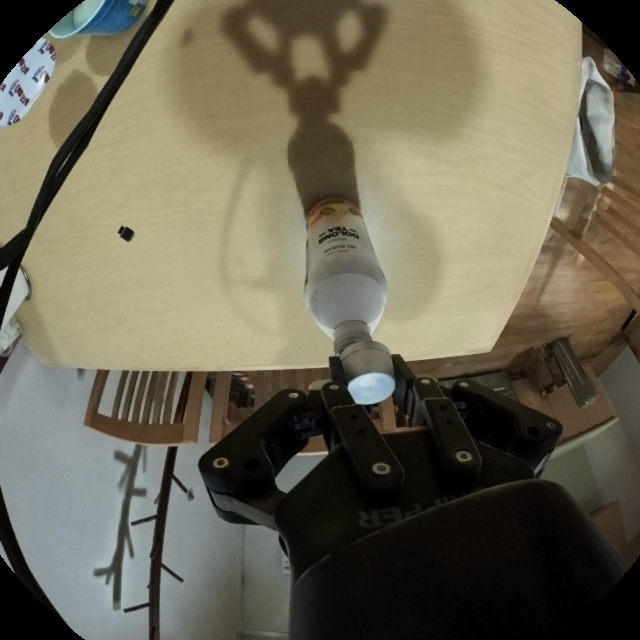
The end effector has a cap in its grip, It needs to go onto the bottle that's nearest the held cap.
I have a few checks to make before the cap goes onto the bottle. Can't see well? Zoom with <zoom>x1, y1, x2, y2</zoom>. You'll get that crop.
<zoom>310, 300, 420, 410</zoom>
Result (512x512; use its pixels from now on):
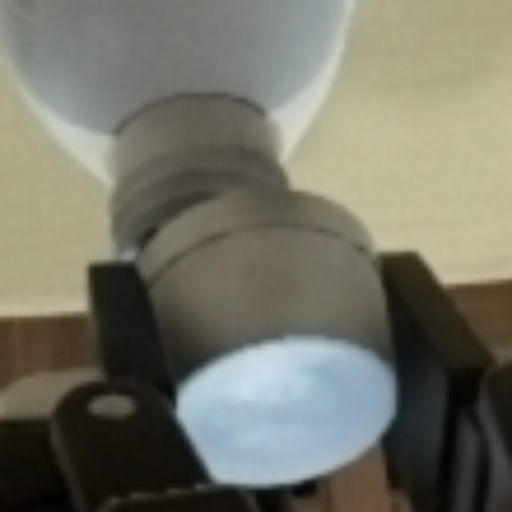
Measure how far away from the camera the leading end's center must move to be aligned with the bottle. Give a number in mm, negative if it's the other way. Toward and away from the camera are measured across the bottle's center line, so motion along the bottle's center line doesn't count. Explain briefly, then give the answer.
Leading end at (254, 280), bottle at (209, 267)
Gap along the axis ≈ 8.0 mm
Pushed straight on, it lands at (247, 233)
Its miss has a component of 28.1 px nearer to the camera
Scale that way ≈ 4.35 px/mm
Offset = 28.1 / 4.35 = 6.5 mm
So: +6.5
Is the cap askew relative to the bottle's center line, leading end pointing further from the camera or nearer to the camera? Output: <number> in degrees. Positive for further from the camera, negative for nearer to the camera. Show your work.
If it were straight, the cap would be seen about 55° from end-on
It's seen about 47° from end-on
Its tail end leans 55 - 47 = 8° nearer to the camera, so its leading end points further from the camera
So: +8
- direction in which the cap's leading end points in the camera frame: [-0.02, -0.60, 0.80]
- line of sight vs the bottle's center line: 54 deg
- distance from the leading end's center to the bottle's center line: 8.7 mm
